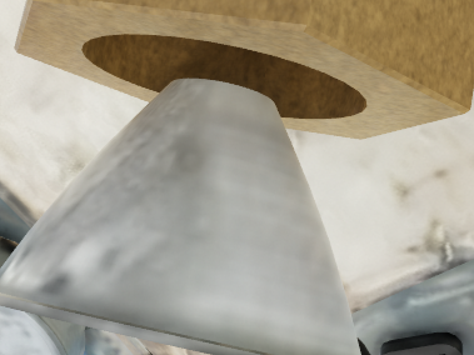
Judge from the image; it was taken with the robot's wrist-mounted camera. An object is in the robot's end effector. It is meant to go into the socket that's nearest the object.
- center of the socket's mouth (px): (222, 80)
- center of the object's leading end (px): (222, 95)
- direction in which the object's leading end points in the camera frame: [0.21, -0.95, 0.21]
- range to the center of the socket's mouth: 12.4 cm
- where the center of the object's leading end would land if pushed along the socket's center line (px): (225, 78)

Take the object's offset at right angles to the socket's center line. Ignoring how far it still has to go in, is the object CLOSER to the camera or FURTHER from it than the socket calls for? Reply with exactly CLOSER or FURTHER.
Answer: CLOSER

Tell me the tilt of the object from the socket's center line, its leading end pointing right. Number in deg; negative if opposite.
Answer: +0.2

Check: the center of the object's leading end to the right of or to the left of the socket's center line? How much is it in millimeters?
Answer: 0.4 mm right

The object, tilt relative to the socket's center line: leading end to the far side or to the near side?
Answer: far side
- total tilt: 1.9°
